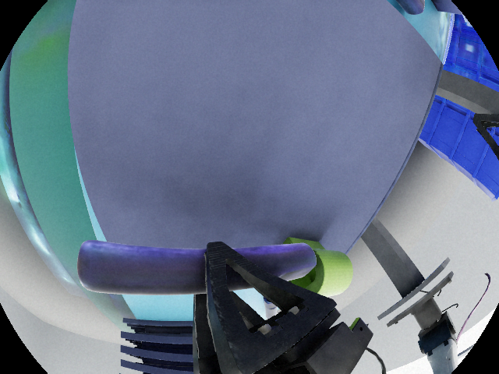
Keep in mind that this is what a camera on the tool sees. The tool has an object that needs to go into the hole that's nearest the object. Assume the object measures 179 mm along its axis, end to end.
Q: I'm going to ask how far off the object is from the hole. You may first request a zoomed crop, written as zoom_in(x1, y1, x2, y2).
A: zoom_in(170, 140, 360, 330)
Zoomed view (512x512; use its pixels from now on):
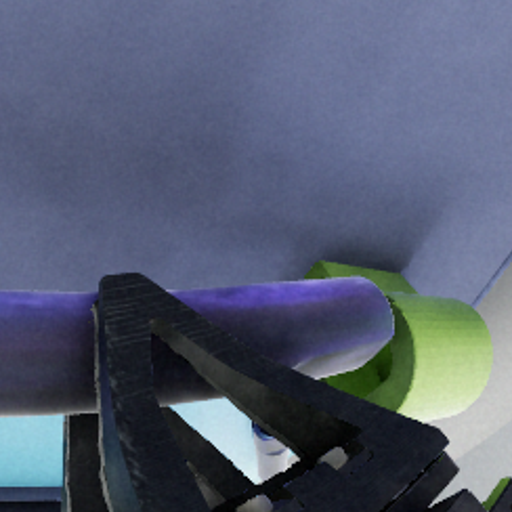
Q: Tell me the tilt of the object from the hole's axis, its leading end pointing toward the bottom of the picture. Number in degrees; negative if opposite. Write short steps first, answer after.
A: Leading end at [358, 322]
50 mm back along its center line: [245, 340]
If it were straight, that would be at [246, 312]
The difference has a component of 27.4 px toward the bottom of the picture
At about 3.29 px/mm, that's 27.4 / 3.29 = 8.3 mm
Its tail end leans asin(8.3 / 50) = 10° that way, so its leading end points toward the top of the picture
Answer: -10
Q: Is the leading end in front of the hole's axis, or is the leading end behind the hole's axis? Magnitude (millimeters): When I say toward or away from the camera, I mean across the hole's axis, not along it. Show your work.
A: Leading end at [358, 322], hole at [355, 360]
Gap along the axis ≈ 5.2 mm
Pushed straight in, it lands at [368, 323]
Its miss has a component of 10.5 px toward the viewer
Scale that way ≈ 2.03 px/mm
Offset = 10.5 / 2.03 = 5.2 mm
Answer: in front, 5.2 mm
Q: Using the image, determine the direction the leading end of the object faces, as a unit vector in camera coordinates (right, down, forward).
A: [0.85, 0.13, 0.51]
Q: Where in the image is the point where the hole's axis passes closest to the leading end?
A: [345, 360]
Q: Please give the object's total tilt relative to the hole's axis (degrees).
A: 10 degrees
